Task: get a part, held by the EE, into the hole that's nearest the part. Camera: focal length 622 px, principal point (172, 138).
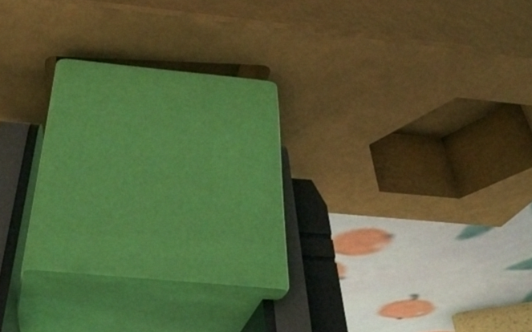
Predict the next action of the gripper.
Roll the part 5° counterclockwise, as seen from its rear end. Shift the part 1.7 mm away from the camera. Then guide it straight in.
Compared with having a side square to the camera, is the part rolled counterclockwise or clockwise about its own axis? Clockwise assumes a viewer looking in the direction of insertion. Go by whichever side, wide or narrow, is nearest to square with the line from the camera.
Clockwise
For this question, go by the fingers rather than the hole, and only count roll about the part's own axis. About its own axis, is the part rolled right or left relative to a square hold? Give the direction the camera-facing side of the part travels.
Right
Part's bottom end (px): (148, 125)
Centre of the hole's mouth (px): (147, 123)
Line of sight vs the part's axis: 54°
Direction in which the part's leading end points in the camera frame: [0.01, -0.82, 0.58]
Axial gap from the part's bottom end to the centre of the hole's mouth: 1.7 mm
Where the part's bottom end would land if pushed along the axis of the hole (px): (149, 118)
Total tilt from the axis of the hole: 1°
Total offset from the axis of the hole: 1.8 mm
